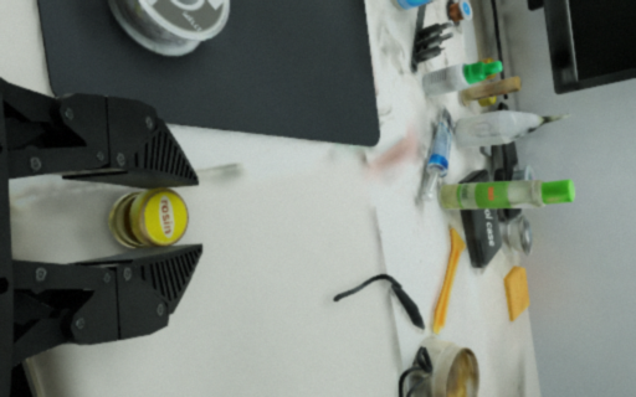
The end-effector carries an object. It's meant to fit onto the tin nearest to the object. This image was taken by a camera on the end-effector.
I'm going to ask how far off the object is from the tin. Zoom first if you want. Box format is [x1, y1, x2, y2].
[100, 150, 230, 280]
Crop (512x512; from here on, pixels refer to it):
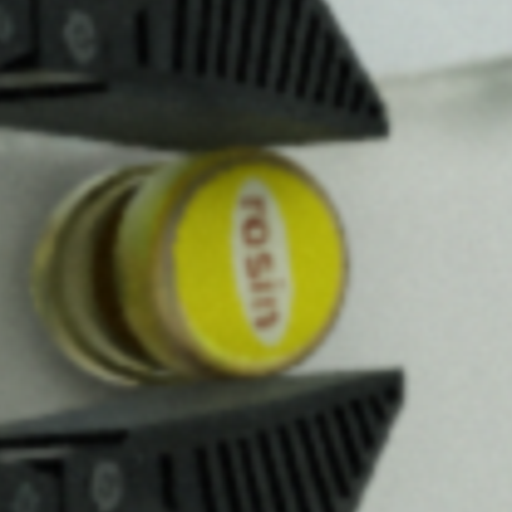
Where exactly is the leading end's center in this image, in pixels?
(220, 265)
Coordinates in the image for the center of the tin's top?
(188, 272)
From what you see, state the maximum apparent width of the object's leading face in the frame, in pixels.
229 px
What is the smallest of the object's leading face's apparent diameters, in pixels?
199 px
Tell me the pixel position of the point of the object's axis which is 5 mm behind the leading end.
(245, 263)
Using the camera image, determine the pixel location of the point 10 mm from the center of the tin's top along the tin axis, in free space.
(221, 269)
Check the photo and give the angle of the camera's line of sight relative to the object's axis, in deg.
36.8°
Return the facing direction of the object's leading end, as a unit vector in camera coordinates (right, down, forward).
[-0.85, 0.08, 0.52]
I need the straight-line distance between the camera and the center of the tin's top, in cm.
22.6 cm
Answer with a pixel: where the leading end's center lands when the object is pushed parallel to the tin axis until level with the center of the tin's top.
(205, 266)
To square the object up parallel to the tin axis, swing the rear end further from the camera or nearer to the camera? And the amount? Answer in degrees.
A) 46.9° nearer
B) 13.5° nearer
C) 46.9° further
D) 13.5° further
B
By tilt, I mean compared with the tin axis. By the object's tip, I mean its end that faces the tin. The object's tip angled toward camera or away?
toward
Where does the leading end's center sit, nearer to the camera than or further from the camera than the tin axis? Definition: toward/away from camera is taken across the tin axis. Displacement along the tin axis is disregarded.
Further
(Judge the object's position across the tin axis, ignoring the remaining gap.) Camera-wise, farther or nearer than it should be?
Farther
